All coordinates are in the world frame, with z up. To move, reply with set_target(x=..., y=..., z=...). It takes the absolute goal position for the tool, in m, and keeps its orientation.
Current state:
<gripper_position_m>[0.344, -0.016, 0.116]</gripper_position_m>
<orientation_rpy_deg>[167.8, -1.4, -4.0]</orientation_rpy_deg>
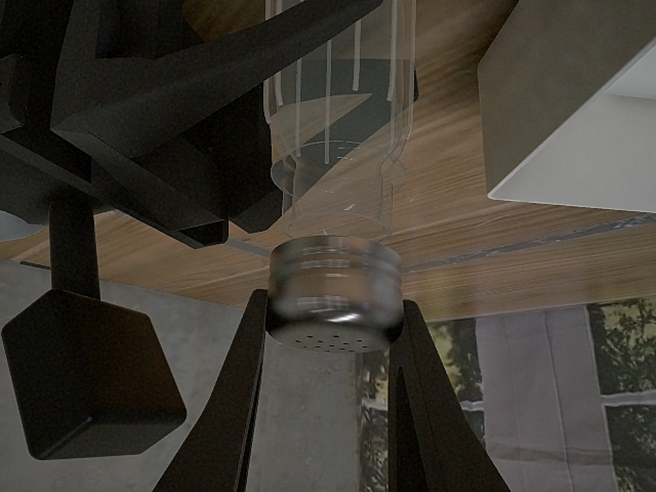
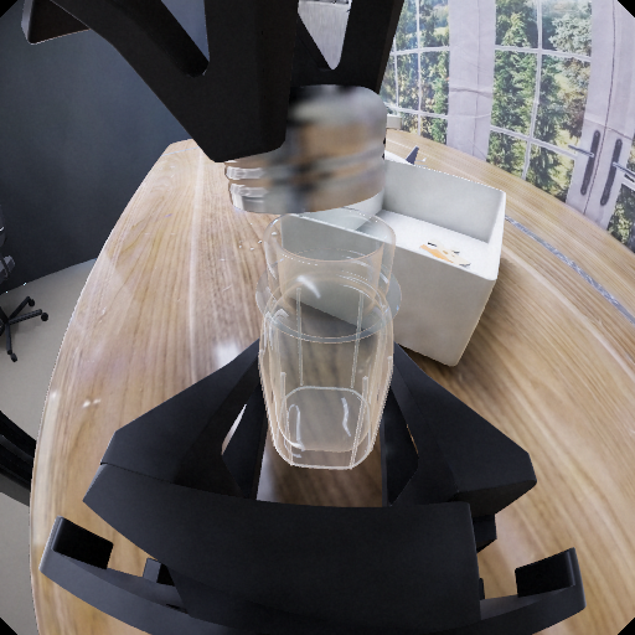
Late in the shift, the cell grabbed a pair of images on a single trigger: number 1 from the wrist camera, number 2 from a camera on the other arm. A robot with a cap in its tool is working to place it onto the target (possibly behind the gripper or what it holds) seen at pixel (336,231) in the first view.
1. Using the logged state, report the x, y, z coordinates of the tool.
[0.344, -0.016, 0.116]
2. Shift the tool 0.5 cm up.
set_target(x=0.344, y=-0.016, z=0.121)
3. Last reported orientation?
[167.8, -1.4, -4.0]
